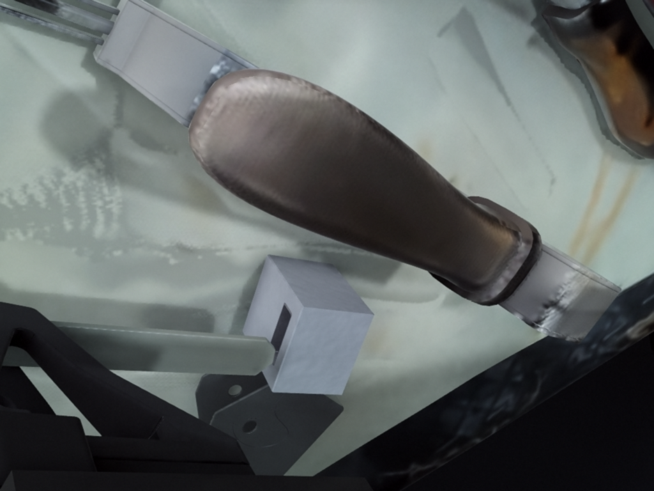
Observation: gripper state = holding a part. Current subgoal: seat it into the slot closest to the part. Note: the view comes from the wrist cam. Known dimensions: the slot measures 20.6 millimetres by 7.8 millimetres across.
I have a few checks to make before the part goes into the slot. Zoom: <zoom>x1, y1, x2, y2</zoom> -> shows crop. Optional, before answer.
<zoom>130, 230, 360, 460</zoom>
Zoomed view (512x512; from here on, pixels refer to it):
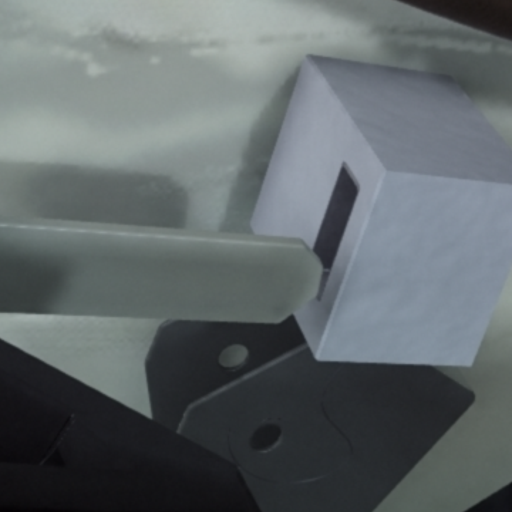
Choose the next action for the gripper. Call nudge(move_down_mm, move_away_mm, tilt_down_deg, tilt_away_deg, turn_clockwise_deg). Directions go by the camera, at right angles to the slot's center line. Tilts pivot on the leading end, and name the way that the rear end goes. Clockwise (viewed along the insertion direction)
nudge(-7.9, 9.7, 0, 2, -4)
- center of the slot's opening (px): [331, 231]
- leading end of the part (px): [319, 281]
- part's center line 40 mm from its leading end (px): [62, 265]
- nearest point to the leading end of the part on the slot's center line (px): [298, 228]
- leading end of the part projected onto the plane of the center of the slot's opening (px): [353, 283]
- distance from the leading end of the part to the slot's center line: 12.5 mm
